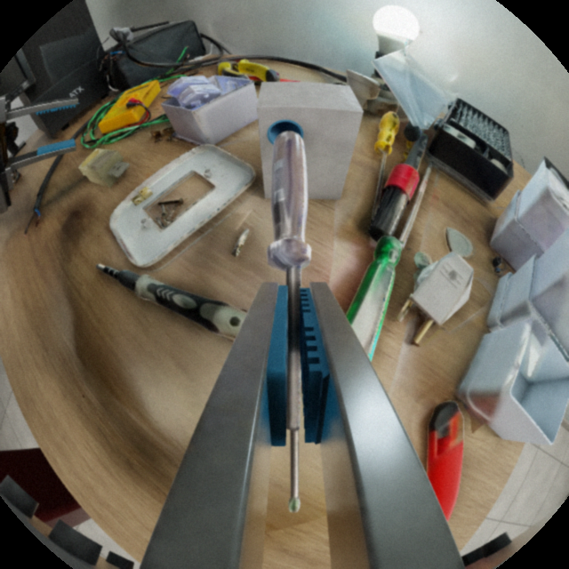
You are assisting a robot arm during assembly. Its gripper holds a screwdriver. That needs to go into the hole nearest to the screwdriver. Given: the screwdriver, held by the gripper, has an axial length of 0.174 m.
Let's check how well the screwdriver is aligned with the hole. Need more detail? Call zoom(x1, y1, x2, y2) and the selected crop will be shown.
zoom(230, 80, 370, 220)
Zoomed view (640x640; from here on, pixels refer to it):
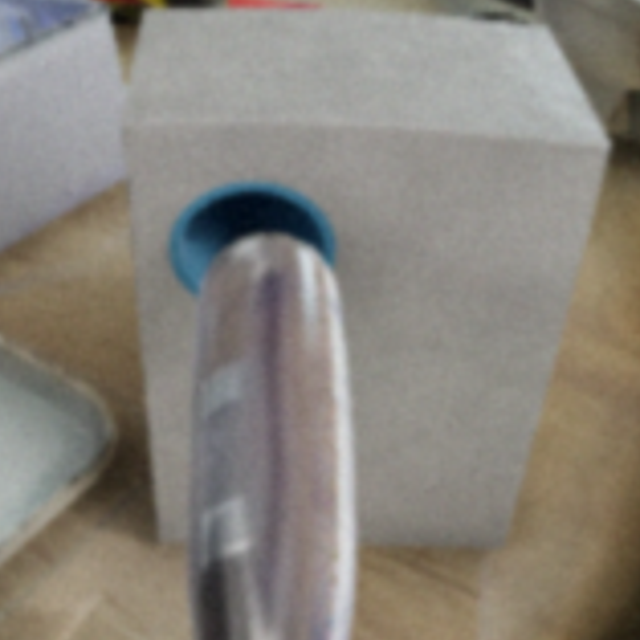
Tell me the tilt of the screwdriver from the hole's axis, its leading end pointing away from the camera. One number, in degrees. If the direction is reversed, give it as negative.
-0.3
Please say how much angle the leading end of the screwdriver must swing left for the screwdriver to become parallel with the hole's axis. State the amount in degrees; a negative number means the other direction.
0.3
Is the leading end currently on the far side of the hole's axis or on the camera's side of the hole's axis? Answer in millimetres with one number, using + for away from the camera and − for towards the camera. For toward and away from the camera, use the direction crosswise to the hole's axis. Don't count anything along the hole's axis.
-4
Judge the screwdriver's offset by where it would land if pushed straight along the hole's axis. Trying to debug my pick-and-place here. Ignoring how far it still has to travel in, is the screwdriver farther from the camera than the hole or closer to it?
Closer
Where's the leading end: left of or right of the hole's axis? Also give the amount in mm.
right, 2 mm
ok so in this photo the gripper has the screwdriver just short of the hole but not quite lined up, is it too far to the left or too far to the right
too far to the right
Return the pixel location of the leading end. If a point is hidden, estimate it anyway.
x=268, y=274
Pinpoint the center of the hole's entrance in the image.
x=252, y=250
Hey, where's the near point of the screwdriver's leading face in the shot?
x=267, y=227
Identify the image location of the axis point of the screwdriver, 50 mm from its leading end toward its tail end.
x=272, y=567
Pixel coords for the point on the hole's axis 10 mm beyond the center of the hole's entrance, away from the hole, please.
x=252, y=290
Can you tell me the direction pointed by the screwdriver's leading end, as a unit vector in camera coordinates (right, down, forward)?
[0.00, -0.93, 0.36]
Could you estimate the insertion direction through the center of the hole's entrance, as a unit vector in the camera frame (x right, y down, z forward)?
[0.00, -0.93, 0.37]
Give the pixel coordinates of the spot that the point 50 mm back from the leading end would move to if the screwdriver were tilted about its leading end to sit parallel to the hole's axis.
x=274, y=565
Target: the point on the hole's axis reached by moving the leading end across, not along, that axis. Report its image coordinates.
x=253, y=301
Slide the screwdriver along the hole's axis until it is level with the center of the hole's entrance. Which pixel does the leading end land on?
x=266, y=225
